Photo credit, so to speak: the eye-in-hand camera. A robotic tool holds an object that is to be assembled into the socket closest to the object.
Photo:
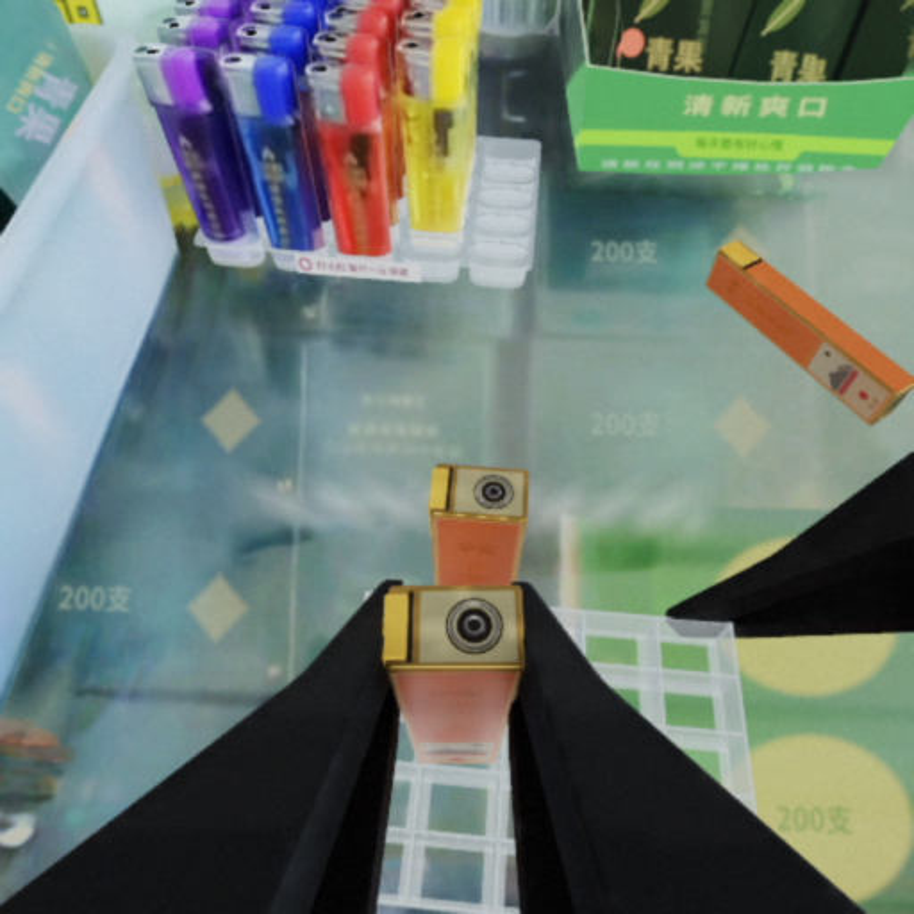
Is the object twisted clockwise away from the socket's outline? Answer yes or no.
No
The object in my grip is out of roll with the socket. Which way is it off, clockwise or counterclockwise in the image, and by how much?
Counterclockwise, by 5.5°.
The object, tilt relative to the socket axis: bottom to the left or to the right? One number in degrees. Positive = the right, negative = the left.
+0.5
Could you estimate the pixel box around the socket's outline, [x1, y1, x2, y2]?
[422, 706, 503, 770]
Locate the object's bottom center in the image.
(456, 737)
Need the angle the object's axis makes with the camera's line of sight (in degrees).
9.3°
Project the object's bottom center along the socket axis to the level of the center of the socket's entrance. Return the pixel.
(456, 748)
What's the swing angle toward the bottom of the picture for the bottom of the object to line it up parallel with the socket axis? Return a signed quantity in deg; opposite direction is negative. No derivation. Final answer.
+3.0
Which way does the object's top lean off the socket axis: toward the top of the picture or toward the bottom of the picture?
Down
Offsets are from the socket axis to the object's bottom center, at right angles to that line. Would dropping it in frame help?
No
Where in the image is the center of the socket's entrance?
(463, 737)
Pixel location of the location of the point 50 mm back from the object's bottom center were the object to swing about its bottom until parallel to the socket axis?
(458, 668)
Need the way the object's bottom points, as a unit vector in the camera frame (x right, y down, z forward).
[0.00, 0.51, 0.86]
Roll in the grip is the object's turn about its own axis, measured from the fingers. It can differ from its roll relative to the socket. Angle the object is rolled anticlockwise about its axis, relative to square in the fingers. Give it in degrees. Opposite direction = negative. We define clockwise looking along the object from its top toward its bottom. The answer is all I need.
+1.9
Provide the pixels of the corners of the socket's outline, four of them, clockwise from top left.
(428, 706), (503, 713), (500, 770), (422, 763)
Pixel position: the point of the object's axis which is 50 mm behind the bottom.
(456, 684)
